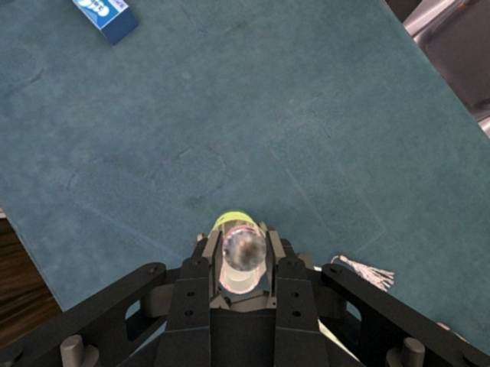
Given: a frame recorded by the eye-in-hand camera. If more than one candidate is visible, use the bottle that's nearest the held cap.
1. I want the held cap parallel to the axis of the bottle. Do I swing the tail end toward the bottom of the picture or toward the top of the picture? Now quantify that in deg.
up, 3.9°
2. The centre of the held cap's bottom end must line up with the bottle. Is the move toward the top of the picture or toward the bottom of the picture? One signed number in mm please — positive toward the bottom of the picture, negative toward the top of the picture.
21.3
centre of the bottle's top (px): x=239, y=274
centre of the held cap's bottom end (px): x=243, y=246
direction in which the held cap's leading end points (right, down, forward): [0.01, 0.00, 1.00]
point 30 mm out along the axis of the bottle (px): x=238, y=291
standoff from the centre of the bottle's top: 10.6 mm
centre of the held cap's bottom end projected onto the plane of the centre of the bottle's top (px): x=244, y=243
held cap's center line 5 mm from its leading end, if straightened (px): x=243, y=247
